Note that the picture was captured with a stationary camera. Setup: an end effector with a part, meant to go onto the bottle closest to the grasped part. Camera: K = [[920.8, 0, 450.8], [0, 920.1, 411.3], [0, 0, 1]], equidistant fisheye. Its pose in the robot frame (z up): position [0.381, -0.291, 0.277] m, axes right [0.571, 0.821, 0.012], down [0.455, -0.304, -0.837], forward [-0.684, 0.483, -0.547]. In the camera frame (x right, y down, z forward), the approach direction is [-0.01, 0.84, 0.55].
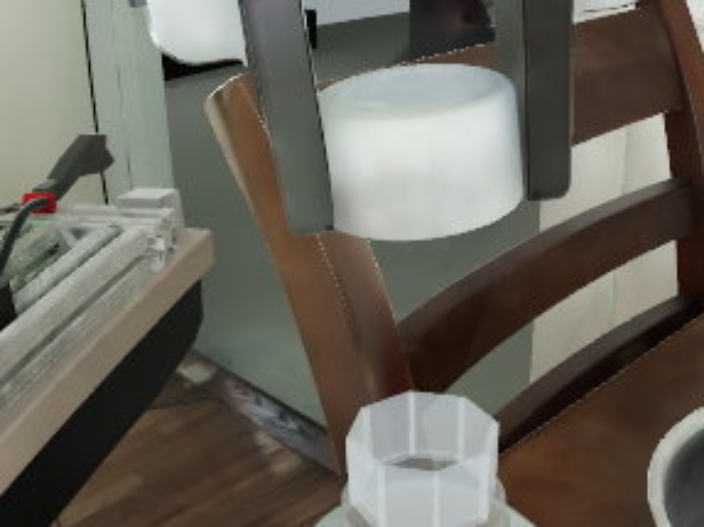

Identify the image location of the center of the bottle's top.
(423, 431)
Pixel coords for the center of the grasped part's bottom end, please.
(421, 197)
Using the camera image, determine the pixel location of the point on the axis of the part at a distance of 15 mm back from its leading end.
(411, 100)
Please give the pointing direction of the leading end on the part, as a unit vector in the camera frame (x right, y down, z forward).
[0.08, 0.80, 0.59]
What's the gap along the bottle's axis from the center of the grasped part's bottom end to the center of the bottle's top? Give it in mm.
37 mm
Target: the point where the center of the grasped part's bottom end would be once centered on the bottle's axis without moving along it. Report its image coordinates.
(423, 214)
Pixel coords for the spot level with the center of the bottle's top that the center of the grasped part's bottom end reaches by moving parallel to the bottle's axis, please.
(422, 407)
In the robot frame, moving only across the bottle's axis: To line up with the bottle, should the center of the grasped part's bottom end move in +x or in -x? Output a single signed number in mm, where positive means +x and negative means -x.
6
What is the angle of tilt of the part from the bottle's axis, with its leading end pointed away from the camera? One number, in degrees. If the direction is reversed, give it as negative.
3
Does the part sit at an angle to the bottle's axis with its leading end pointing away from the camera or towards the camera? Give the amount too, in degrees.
away, 3°
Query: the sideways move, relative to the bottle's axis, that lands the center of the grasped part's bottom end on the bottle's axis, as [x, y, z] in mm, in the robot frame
[6.0, -3.7, 0.0]
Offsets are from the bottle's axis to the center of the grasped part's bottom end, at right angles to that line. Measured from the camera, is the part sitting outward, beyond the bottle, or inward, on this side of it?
Outward
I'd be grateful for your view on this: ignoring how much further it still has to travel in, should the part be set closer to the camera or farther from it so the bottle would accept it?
closer
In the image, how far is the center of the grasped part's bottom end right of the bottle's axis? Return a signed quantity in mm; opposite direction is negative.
0
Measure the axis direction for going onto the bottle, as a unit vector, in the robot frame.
[0.00, 0.00, -1.00]
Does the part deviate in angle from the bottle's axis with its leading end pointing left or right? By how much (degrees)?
right, 6°
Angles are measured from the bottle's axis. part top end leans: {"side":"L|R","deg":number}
{"side":"L","deg":6}
